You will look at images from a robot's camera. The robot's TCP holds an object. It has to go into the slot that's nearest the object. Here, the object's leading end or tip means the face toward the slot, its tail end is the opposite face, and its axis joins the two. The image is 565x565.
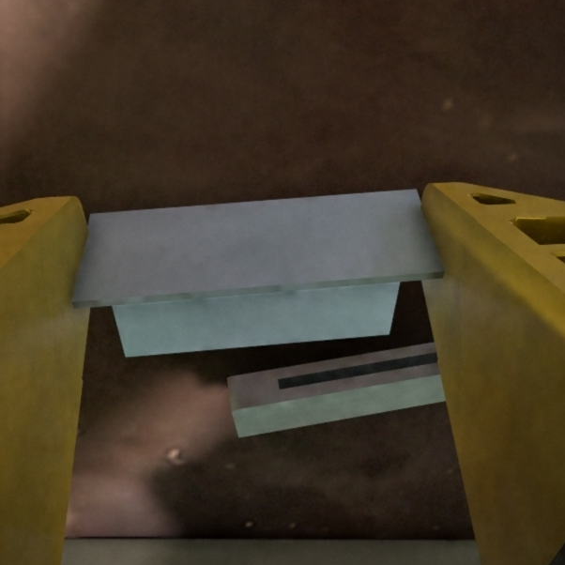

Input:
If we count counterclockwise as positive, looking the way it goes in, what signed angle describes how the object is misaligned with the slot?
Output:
-5°
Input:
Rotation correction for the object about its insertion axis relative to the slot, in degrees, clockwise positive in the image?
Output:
-5
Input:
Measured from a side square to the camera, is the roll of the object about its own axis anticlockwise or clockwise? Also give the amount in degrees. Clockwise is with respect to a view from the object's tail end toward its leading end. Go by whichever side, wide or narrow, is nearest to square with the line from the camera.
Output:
3° clockwise
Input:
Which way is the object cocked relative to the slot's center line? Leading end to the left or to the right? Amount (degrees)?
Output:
5° right
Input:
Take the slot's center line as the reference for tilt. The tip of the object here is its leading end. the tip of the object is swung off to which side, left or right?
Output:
right
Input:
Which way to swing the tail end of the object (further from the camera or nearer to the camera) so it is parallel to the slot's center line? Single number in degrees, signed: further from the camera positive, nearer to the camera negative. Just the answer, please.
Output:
-15
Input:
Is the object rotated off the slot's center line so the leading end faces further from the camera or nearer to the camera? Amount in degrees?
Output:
15° nearer
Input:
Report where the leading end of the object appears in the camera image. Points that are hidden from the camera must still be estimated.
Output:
(258, 342)
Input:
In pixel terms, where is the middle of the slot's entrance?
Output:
(407, 362)
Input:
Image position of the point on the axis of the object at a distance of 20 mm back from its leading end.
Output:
(251, 277)
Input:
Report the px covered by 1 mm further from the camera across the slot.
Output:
4.3
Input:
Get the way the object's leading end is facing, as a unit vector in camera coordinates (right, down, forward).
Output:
[0.02, 0.70, 0.72]
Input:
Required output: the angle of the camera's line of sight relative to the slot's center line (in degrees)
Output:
23
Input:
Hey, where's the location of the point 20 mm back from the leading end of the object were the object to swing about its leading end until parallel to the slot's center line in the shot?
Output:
(253, 300)
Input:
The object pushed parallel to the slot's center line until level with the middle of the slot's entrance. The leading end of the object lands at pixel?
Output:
(259, 354)
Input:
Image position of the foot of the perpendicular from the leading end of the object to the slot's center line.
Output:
(412, 351)
